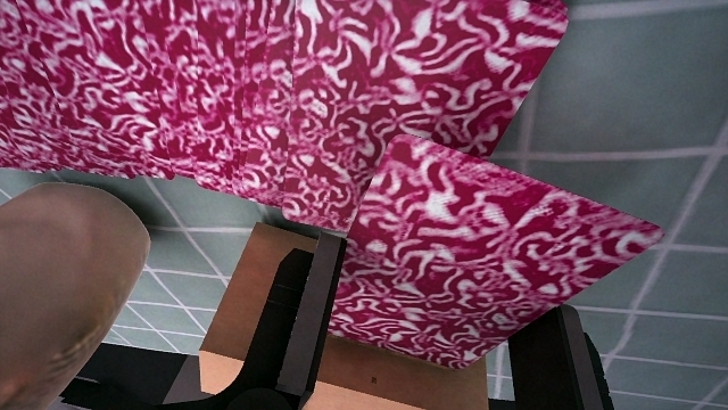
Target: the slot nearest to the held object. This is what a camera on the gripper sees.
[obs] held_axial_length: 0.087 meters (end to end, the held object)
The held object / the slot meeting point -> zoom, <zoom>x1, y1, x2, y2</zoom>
<zoom>250, 0, 660, 410</zoom>
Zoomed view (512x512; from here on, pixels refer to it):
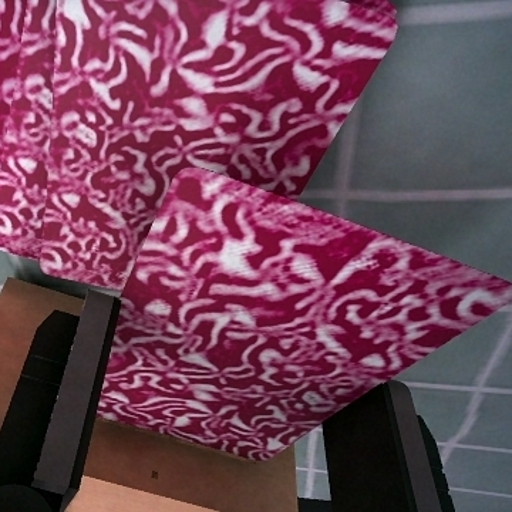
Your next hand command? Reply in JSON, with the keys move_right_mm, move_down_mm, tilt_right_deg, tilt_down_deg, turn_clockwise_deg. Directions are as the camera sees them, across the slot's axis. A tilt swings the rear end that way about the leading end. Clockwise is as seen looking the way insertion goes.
{"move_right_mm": -1.4, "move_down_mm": -1.6, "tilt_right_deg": 0, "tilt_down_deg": 0, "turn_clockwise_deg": 0}
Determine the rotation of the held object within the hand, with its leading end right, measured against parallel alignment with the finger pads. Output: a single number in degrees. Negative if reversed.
0
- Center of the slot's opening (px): (160, 433)
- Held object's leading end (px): (168, 435)
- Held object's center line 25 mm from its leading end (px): (202, 398)
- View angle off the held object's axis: 28°
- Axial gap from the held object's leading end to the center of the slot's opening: 2.8 mm
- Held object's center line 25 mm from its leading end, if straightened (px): (203, 399)
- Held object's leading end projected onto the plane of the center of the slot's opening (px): (165, 439)
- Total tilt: 0°
